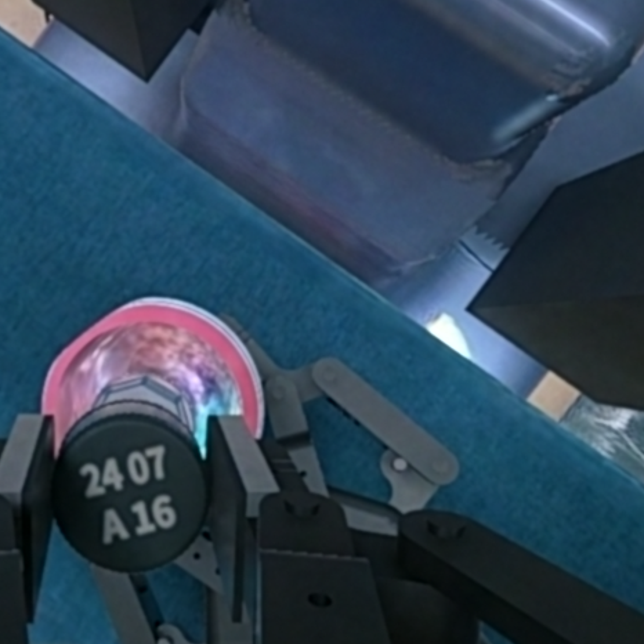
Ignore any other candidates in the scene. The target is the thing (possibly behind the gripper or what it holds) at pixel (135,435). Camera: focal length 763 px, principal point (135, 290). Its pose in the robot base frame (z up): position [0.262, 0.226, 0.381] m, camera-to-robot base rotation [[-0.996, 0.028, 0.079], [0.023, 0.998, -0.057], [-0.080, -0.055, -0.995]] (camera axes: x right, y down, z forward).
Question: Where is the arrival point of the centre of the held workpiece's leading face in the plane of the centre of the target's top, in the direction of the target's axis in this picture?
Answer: (135, 459)
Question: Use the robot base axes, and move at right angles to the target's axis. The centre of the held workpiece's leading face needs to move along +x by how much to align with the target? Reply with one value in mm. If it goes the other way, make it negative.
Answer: -0.2
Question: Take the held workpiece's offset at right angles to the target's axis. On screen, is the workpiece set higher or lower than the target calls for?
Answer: lower
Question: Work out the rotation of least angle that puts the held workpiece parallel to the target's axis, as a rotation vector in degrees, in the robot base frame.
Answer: [3, 6, 0]
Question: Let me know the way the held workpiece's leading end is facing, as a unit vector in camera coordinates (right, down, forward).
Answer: [-0.02, 0.01, 1.00]
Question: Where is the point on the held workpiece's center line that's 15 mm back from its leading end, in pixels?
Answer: (130, 490)
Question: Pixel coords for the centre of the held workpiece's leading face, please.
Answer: (129, 472)
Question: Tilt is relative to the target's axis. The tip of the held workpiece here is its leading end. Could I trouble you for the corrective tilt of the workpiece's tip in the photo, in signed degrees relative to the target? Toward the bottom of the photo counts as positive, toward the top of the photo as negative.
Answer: +2.6°
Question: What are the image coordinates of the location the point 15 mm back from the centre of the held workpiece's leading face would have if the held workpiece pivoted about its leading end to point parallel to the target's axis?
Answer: (122, 486)
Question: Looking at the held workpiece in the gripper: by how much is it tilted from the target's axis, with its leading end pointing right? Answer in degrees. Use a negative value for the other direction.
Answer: -5.8
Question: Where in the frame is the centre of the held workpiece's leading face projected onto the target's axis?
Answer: (129, 445)
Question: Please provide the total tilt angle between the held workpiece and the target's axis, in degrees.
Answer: 6.4°
